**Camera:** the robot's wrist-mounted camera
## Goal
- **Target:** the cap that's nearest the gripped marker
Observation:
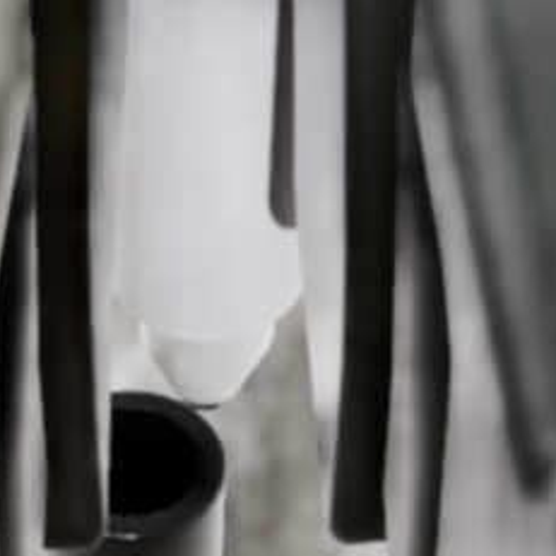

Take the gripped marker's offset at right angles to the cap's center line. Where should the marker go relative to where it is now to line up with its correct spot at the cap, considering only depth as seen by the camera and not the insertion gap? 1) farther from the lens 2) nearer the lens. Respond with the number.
2

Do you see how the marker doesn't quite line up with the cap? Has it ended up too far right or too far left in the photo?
It's ended up too far right.

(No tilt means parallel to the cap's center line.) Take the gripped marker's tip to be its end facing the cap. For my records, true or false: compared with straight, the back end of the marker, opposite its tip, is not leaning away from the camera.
True
